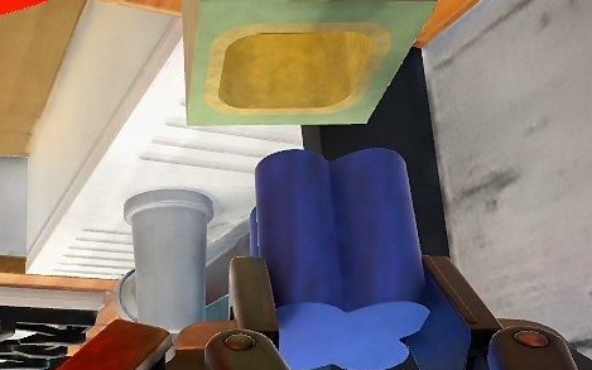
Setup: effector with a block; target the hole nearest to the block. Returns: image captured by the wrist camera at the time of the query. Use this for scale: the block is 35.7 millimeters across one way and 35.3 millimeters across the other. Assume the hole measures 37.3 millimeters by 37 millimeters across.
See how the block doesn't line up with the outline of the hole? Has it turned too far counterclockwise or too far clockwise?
counterclockwise

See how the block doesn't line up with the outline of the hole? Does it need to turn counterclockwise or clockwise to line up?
clockwise

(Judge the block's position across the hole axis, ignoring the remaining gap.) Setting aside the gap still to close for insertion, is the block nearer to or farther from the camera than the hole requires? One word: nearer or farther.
nearer

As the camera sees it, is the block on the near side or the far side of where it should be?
the near side

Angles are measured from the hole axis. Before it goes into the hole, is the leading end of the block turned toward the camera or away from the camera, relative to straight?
away

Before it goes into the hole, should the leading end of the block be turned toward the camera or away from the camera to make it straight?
toward

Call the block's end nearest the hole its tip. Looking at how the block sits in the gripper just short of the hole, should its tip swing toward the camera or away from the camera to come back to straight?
Its tip should swing 15° toward the camera.

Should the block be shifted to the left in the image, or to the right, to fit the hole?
It should be shifted to the left.

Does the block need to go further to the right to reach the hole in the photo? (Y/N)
N
